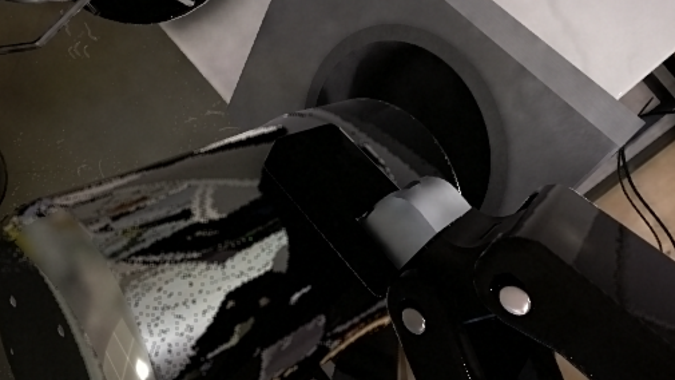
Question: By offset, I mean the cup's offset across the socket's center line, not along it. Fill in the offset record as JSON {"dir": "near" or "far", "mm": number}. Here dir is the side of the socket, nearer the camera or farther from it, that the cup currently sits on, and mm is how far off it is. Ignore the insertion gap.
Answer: {"dir": "far", "mm": 10.5}
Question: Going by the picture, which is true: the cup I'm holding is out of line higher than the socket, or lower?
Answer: lower
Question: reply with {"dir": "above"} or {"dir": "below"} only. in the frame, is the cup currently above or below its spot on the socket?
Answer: {"dir": "below"}
